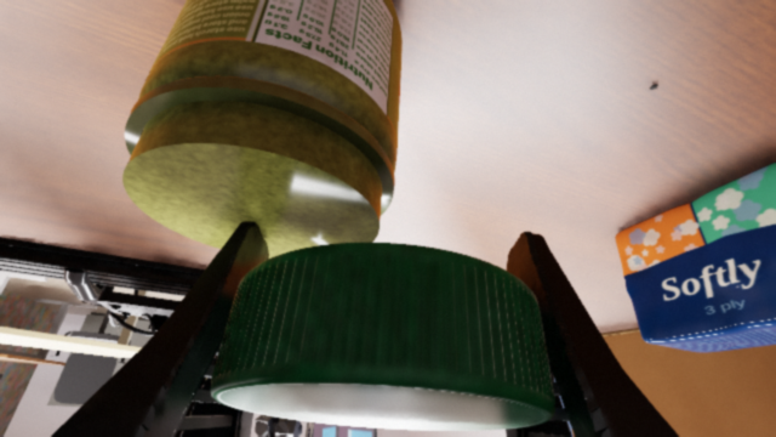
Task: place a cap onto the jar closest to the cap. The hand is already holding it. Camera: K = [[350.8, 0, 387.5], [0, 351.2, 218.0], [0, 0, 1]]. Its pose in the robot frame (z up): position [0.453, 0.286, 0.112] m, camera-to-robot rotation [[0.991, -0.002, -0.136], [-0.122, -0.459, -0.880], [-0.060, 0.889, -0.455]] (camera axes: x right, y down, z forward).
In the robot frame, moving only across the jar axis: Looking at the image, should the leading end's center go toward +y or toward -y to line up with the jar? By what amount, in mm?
+y, 9 mm
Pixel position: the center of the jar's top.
(262, 220)
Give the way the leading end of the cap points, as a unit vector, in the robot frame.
[-0.02, -0.14, -0.99]
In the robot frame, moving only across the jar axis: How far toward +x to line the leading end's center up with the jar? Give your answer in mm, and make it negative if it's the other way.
-31
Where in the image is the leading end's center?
(386, 315)
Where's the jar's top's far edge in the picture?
(271, 259)
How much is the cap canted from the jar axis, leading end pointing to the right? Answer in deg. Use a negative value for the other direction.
1.3
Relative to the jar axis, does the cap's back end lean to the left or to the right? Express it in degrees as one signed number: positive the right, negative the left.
-1.3
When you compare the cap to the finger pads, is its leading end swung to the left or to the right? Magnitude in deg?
Right, 0.4 degrees
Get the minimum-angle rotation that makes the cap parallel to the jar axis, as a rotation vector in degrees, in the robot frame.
[8, -1, 0]
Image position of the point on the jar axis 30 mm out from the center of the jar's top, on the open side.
(230, 348)
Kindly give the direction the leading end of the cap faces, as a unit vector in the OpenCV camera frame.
[0.05, -0.82, 0.58]
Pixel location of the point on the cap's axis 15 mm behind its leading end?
(382, 386)
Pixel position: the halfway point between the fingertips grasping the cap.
(389, 240)
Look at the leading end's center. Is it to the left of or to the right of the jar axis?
Right
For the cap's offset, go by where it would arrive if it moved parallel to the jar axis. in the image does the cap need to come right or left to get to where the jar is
left
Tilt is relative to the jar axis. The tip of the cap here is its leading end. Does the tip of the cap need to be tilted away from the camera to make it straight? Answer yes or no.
no
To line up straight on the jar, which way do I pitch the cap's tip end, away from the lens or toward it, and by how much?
Toward the lens, 8.0°
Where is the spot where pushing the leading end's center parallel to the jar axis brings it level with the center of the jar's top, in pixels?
(391, 236)
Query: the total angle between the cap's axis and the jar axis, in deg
8.1 degrees
